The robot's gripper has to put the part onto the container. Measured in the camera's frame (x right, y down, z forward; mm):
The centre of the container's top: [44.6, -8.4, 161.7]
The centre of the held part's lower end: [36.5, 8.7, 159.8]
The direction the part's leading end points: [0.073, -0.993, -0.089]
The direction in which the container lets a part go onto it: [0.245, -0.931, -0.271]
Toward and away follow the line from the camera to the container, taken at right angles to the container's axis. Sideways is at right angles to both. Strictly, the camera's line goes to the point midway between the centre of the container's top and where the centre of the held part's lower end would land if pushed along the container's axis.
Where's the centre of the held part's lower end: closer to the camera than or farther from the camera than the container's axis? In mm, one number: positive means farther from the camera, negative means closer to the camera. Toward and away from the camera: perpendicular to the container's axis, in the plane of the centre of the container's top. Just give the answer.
-7.6
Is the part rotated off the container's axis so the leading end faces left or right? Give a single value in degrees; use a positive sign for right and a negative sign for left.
-13
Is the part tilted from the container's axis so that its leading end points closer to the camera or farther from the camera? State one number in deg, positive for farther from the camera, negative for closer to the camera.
8
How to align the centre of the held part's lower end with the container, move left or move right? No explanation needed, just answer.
right
